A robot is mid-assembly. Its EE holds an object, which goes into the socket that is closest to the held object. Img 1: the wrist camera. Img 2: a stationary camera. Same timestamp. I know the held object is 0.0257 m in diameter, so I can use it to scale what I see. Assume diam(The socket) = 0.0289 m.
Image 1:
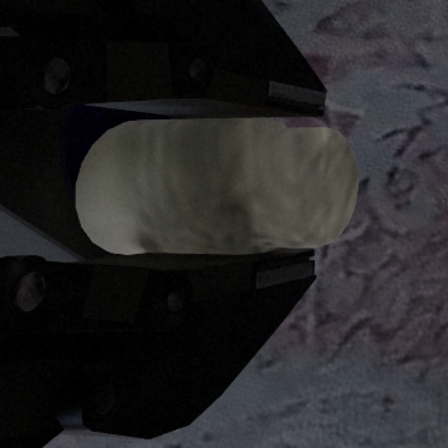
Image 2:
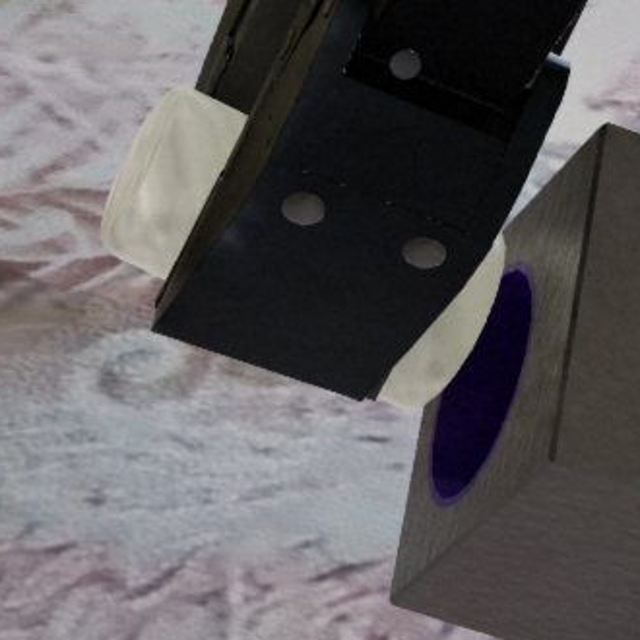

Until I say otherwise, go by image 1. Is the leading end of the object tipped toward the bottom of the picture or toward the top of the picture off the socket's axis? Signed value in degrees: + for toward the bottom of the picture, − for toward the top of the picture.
-1.4
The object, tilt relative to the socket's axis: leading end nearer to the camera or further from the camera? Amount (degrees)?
6.7 degrees further
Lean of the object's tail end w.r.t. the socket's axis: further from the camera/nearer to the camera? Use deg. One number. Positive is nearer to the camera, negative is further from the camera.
6.7
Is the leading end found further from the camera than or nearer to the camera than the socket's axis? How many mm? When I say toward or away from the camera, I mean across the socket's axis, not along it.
3 mm nearer
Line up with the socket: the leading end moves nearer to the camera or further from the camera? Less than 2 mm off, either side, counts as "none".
further
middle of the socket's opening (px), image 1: [122, 143]
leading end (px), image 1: [128, 186]
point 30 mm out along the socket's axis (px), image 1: [264, 137]
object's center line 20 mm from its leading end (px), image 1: [217, 186]
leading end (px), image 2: [456, 318]
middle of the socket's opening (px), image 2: [480, 383]
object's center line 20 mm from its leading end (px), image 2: [314, 249]
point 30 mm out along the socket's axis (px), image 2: [250, 306]
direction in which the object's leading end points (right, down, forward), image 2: [0.86, 0.41, 0.31]
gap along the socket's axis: 4 mm
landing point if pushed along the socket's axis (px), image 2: [484, 327]
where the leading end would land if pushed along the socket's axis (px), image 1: [110, 186]
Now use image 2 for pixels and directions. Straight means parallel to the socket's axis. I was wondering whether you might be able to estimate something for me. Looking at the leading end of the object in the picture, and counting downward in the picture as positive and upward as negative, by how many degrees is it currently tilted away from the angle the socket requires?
+6.5°
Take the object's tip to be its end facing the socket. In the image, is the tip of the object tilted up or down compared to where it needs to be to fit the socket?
down
